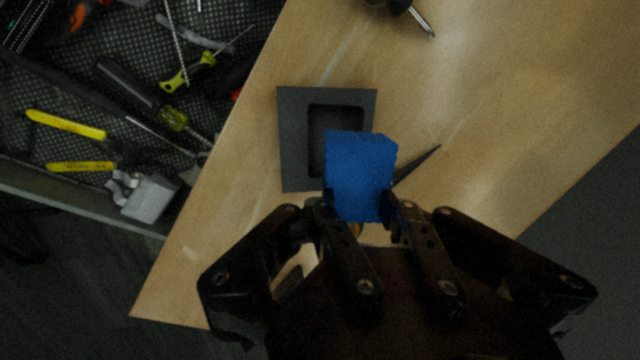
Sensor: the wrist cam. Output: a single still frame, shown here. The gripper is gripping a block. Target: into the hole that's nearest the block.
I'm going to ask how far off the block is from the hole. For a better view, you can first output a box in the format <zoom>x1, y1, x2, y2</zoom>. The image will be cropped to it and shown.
<zoom>260, 30, 440, 210</zoom>
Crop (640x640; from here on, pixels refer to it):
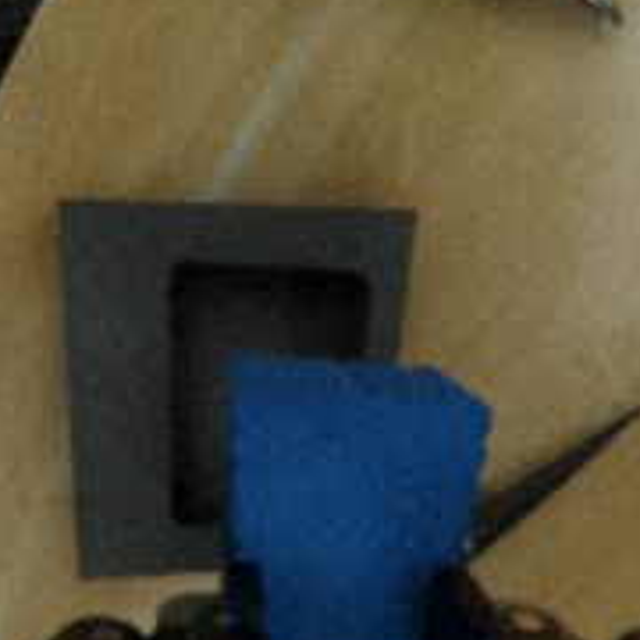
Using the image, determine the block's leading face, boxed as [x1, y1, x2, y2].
[219, 353, 446, 616]
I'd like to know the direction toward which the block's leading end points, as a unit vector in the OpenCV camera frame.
[-0.01, -0.41, 0.91]
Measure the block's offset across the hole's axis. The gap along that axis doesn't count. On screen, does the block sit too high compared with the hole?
No
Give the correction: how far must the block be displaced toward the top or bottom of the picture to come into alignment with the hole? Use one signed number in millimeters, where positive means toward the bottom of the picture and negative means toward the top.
-15 mm
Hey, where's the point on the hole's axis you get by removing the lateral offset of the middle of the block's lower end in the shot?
x=299, y=433
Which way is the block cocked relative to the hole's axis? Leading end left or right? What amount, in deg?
10.1° right
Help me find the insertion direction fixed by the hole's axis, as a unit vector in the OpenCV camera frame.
[-0.18, -0.40, 0.90]
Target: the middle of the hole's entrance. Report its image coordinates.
x=266, y=402
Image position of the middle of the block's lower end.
x=324, y=495
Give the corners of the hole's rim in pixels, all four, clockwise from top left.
x=169, y=261, x=373, y=264, x=346, y=519, x=169, y=527
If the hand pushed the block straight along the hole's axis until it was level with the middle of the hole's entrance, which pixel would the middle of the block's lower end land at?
x=288, y=456
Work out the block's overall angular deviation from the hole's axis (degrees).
10.1
